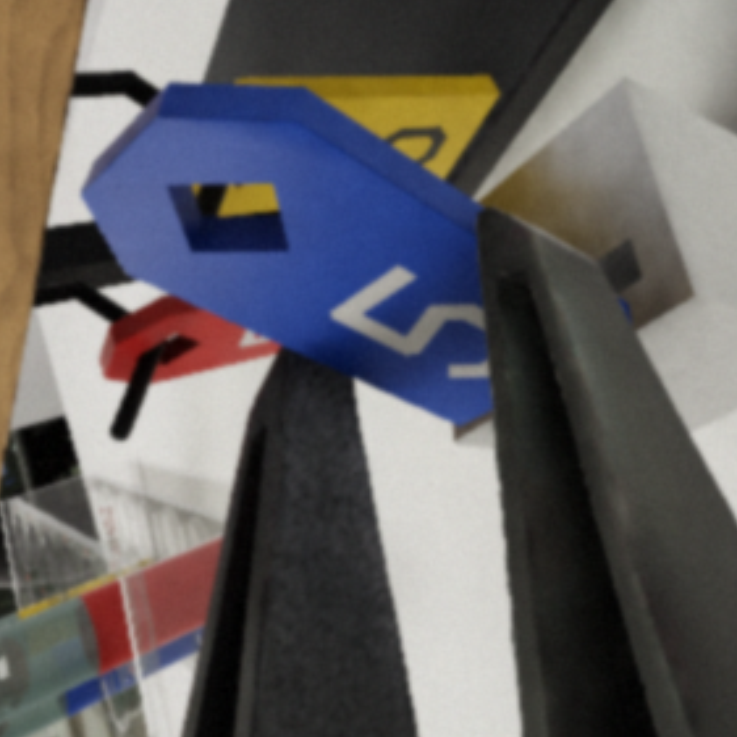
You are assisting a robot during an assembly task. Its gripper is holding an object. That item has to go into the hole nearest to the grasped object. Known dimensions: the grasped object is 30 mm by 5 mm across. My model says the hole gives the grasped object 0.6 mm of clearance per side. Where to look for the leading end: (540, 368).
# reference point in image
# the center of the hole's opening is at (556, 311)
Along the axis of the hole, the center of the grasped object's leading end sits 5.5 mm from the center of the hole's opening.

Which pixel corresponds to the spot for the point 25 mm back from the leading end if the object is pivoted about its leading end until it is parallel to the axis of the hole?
(377, 335)

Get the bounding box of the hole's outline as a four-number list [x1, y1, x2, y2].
[484, 237, 642, 377]

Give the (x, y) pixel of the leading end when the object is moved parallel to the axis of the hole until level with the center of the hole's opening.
(569, 374)

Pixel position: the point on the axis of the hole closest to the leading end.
(527, 303)

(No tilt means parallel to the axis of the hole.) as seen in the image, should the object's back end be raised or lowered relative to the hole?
it should be lowered.

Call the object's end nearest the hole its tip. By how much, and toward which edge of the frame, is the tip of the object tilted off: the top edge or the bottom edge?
13° toward the bottom edge

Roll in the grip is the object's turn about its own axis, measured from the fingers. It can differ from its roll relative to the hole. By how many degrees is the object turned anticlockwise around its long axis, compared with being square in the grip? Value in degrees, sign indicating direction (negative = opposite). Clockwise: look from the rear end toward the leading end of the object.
1

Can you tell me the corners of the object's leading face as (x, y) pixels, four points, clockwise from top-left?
(459, 395), (629, 302), (635, 336), (459, 428)

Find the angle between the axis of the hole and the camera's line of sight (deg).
48 deg

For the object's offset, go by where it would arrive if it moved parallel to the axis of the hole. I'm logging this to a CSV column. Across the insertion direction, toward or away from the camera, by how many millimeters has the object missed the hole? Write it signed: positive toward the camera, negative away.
5.3

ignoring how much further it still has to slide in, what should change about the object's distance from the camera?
make it farther
